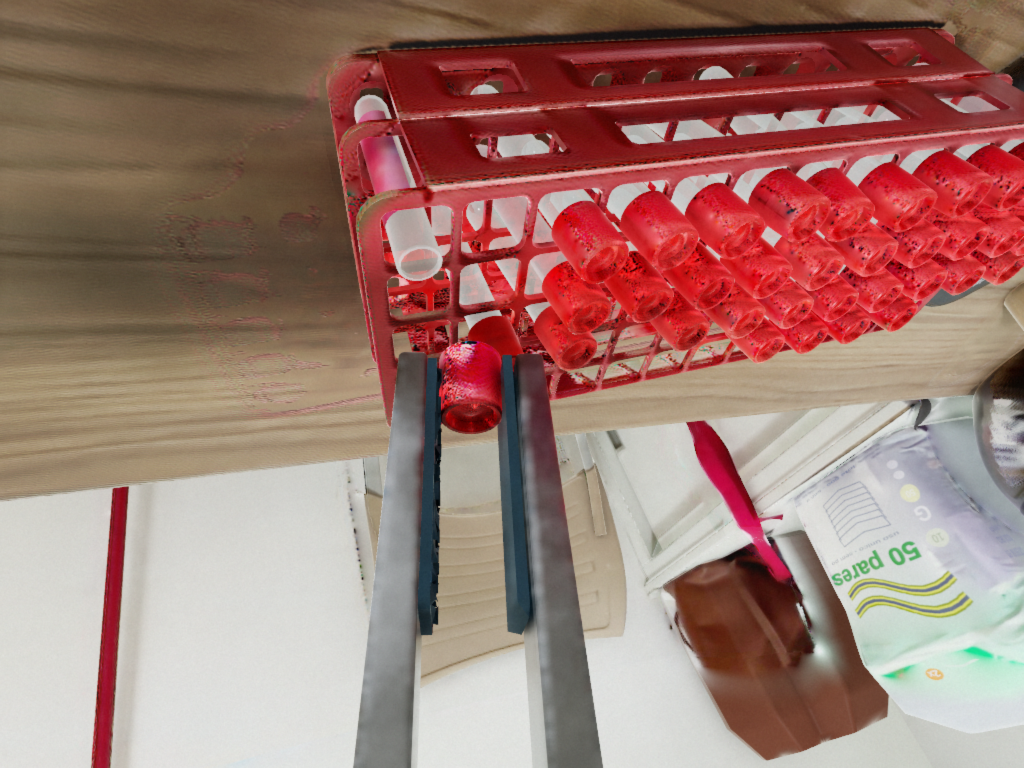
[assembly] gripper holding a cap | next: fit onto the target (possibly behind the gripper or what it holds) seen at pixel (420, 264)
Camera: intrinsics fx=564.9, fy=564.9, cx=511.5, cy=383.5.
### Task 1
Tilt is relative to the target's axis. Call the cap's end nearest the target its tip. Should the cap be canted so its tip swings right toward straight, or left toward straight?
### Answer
Left

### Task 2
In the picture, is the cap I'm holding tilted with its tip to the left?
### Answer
No

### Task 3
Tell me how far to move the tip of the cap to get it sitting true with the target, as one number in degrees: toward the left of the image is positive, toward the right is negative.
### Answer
14°

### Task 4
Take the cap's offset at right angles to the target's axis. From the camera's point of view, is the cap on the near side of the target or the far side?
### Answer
The far side.

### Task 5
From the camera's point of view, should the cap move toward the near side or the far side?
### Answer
Toward the near side.

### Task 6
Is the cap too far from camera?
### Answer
Yes

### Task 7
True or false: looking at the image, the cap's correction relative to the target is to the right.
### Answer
False

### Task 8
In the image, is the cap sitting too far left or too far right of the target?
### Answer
Right

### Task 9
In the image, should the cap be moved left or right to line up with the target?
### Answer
Left

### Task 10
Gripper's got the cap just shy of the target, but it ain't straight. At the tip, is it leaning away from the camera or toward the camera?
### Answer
Away
